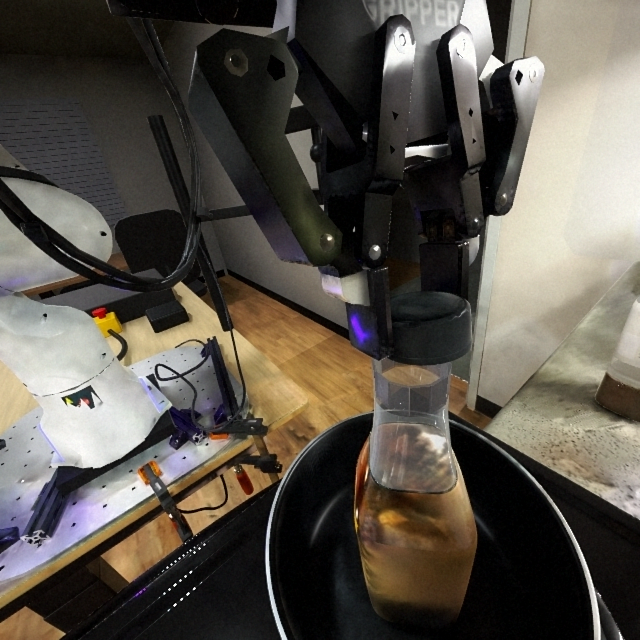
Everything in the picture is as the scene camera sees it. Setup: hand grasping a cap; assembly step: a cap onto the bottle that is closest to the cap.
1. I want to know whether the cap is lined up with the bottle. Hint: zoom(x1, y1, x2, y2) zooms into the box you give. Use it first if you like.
zoom(300, 240, 490, 430)
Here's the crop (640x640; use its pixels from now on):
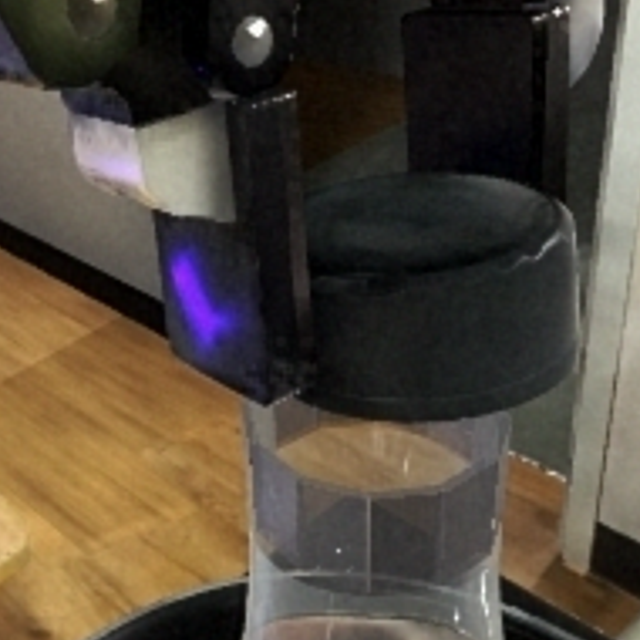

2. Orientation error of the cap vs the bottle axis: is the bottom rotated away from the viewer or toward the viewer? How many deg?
toward, 6°

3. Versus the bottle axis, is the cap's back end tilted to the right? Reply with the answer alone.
no

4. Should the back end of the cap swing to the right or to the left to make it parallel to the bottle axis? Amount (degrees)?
right, 5°

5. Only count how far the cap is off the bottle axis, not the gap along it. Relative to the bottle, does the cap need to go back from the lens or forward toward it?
Forward toward the lens, 6.1 mm.

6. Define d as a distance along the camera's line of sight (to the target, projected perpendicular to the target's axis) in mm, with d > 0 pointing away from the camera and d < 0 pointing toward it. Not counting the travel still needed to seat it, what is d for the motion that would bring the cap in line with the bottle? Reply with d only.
-6.1

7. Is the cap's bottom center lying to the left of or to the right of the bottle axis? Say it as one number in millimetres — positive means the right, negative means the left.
5.4

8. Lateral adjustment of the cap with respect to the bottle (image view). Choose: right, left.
Left
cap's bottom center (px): [413, 349]
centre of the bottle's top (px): [369, 410]
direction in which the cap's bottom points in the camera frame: [0.20, 0.91, 0.36]
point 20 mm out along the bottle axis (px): [370, 282]
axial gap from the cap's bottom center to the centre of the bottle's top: 6.0 mm
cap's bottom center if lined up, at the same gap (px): [370, 374]
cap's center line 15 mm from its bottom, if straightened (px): [415, 252]
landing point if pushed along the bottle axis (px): [412, 385]
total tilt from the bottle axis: 8°
